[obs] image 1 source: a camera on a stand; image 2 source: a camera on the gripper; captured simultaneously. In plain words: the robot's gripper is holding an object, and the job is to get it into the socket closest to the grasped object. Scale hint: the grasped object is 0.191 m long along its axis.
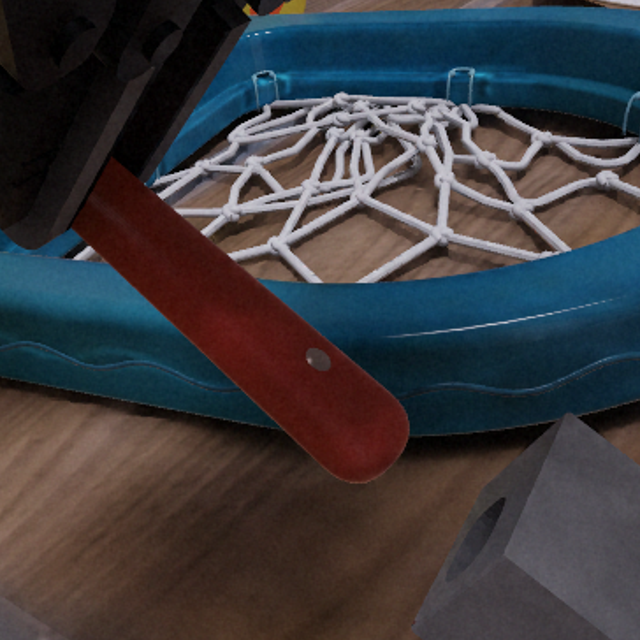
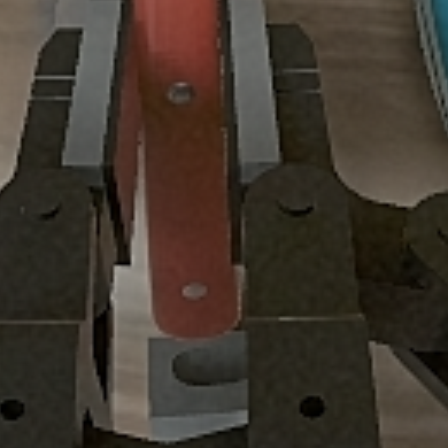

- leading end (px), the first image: (393,462)
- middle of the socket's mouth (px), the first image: (475,538)
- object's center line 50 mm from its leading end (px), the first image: (149,239)
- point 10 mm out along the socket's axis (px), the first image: (424,498)
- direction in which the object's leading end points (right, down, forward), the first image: [0.74, 0.68, -0.02]
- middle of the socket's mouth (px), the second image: (214,365)
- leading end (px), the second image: (197,329)
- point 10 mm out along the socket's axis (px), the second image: (211,336)
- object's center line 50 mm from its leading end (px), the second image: (185,153)
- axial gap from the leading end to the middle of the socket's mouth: 17.6 mm
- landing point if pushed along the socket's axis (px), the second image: (203,381)
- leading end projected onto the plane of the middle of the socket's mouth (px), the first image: (487,535)
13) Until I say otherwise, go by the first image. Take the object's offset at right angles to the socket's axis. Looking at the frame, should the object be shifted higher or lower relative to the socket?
Lower
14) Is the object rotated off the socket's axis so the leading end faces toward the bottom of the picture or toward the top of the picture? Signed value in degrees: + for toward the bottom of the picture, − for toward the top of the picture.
+4.2
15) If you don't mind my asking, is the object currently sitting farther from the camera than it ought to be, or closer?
closer
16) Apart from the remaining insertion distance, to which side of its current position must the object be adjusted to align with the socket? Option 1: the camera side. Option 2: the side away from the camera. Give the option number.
2
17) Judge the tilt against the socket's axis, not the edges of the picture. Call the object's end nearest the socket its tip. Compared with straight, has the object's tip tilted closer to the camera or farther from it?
Farther from the camera.
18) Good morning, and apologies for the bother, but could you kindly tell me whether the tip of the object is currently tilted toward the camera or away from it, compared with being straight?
Away
